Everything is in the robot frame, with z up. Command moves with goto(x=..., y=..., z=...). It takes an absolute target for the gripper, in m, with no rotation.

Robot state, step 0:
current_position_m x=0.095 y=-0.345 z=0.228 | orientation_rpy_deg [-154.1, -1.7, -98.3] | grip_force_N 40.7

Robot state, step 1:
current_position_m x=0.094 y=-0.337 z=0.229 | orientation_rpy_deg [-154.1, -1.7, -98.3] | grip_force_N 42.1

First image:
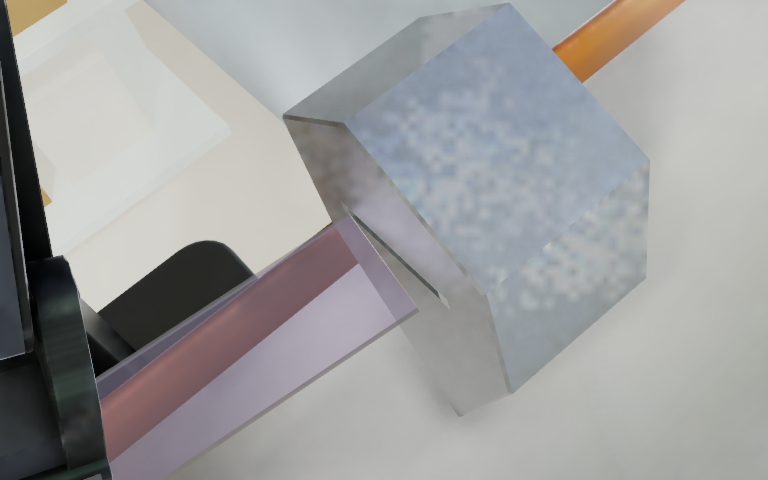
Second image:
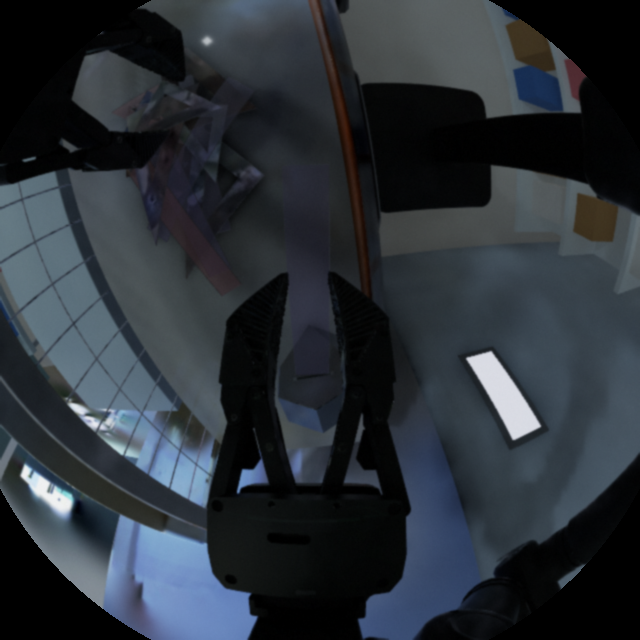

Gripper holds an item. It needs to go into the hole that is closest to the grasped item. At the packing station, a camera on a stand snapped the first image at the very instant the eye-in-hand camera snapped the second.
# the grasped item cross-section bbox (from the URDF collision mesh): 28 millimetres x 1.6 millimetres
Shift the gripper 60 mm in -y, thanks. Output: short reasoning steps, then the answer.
Now at x=0.094 y=-0.337 z=0.229
Move by x=0.000 y=-0.060 z=0.000
x: 0.094 + 0.000 = 0.094
y: -0.337 - 0.060 = -0.397
z: 0.229 + 0.000 = 0.229
=> goto(x=0.094, y=-0.397, z=0.229)
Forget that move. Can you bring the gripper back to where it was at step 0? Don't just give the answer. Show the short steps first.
Now at x=0.094 y=-0.337 z=0.229
Move by x=0.001 y=-0.008 z=-0.001
x: 0.094 + 0.001 = 0.095
y: -0.337 - 0.008 = -0.345
z: 0.229 - 0.001 = 0.228
=> goto(x=0.095, y=-0.345, z=0.228)
